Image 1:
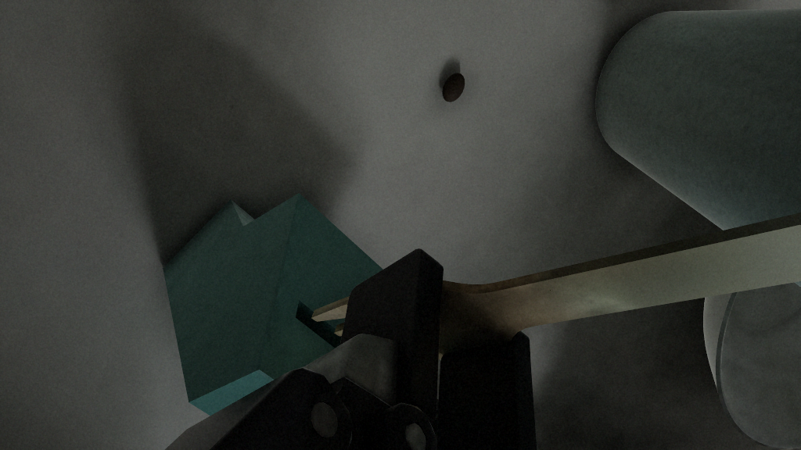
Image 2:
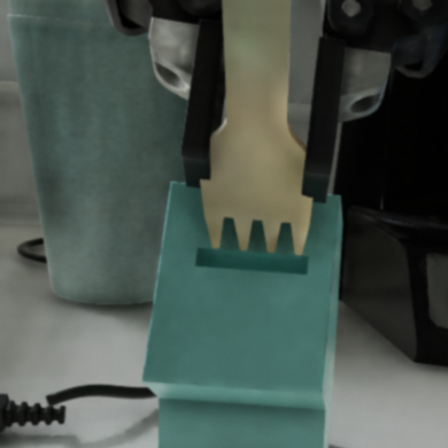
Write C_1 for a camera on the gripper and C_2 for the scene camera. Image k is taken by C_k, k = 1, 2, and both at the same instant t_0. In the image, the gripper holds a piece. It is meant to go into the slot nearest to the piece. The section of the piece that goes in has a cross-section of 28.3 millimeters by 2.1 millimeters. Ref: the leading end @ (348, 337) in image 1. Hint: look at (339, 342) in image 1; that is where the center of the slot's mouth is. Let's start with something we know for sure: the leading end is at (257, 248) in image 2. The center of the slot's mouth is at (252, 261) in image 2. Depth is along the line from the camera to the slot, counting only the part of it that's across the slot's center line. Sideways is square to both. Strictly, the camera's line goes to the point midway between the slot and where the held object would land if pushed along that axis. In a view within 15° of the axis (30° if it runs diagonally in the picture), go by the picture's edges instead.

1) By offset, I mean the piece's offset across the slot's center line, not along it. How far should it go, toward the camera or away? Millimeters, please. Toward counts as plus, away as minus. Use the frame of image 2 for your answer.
+1.2 mm
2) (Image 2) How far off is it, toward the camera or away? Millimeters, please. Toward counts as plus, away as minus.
-1.2 mm
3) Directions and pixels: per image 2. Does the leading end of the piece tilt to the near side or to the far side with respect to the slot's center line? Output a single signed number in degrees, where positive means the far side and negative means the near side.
-15
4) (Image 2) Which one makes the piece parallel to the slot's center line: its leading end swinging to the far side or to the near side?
Far side
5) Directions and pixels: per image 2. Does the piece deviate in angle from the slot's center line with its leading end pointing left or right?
Left
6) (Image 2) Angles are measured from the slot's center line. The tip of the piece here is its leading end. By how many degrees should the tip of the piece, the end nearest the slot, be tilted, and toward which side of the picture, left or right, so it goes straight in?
11° to the right
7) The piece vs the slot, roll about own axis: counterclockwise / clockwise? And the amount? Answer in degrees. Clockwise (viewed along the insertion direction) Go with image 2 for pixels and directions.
2° counterclockwise
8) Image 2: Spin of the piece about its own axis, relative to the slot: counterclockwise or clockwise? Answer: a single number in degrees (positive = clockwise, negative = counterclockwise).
-2
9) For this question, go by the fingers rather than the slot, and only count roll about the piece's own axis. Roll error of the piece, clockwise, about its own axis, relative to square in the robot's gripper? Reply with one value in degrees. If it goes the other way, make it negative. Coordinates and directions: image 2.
-1
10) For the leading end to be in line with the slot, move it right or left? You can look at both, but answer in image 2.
Left
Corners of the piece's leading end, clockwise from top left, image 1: (313, 309), (384, 356), (382, 364), (310, 317)
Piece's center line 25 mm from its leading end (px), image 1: (419, 323)
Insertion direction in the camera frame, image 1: [-0.79, 0.42, 0.45]
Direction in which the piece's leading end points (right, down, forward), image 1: [-0.69, 0.23, 0.69]
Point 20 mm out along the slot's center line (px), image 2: (243, 235)
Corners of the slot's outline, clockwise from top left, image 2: (197, 247), (308, 256), (306, 274), (195, 266)
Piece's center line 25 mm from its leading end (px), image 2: (257, 190)
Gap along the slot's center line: 5.0 mm
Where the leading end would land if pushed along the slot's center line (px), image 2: (259, 254)
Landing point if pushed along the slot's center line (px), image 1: (333, 344)
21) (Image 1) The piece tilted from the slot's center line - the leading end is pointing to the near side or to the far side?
Far side
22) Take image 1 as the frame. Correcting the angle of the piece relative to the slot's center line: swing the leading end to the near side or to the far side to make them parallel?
Near side
